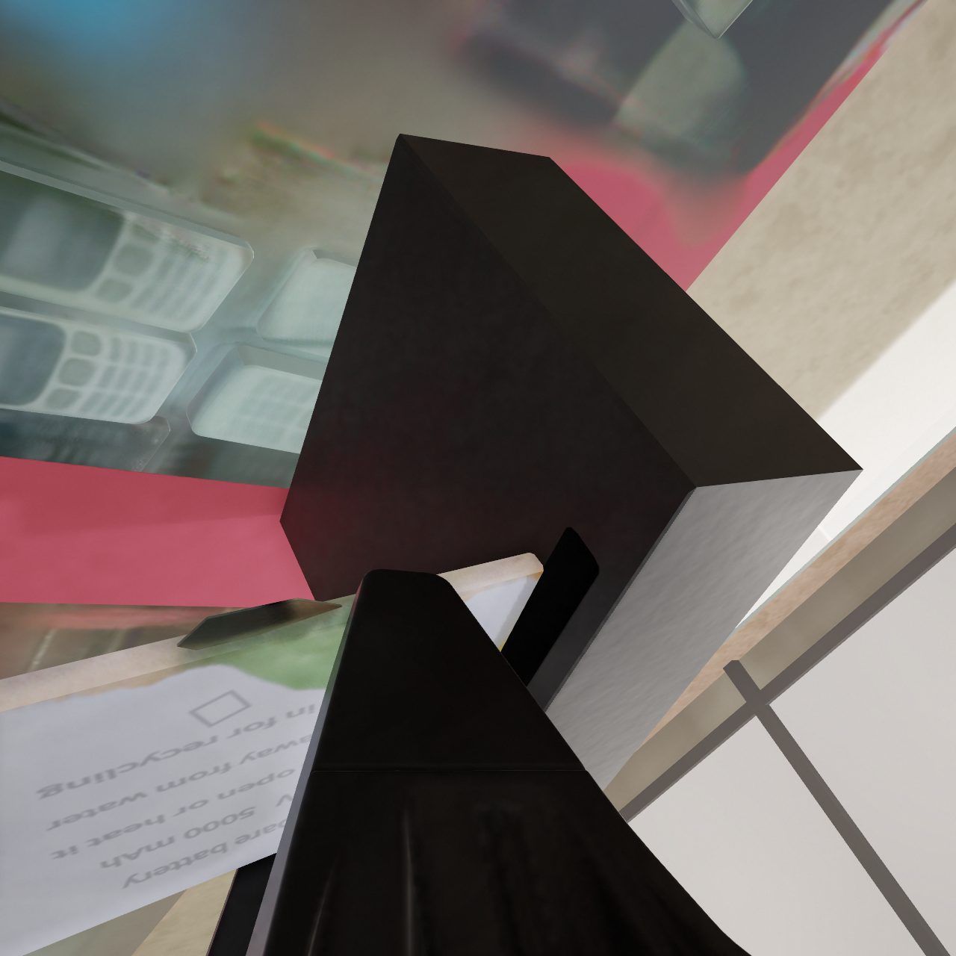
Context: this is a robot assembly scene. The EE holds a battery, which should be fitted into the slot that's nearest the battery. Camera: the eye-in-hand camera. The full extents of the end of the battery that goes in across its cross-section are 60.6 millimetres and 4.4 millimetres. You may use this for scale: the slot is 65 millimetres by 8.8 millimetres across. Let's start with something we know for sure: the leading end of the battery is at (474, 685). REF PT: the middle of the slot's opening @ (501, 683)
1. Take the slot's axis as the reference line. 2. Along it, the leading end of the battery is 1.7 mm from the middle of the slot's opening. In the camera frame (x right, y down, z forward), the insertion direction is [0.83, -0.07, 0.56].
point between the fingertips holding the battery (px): (332, 707)
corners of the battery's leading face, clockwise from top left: (532, 553), (549, 574), (428, 791), (416, 771)
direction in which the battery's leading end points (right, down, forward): [0.79, -0.13, 0.59]
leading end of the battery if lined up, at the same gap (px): (492, 685)

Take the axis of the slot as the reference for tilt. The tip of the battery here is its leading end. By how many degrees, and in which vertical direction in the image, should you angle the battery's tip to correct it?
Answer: 4.2° down

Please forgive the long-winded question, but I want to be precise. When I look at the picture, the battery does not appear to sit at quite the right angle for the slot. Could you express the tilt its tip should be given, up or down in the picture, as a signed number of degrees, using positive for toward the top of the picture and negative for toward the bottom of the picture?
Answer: -4.2°

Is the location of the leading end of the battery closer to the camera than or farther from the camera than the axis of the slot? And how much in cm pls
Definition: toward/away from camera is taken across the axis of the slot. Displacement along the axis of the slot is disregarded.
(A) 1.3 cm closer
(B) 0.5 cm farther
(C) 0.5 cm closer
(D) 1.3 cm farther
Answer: B

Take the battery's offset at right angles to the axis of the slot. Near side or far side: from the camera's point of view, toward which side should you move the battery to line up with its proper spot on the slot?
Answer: Near side

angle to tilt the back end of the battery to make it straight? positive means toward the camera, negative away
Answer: -1.8°

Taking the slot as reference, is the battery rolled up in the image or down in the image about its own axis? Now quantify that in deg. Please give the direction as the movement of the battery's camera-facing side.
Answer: 0.8 degrees up
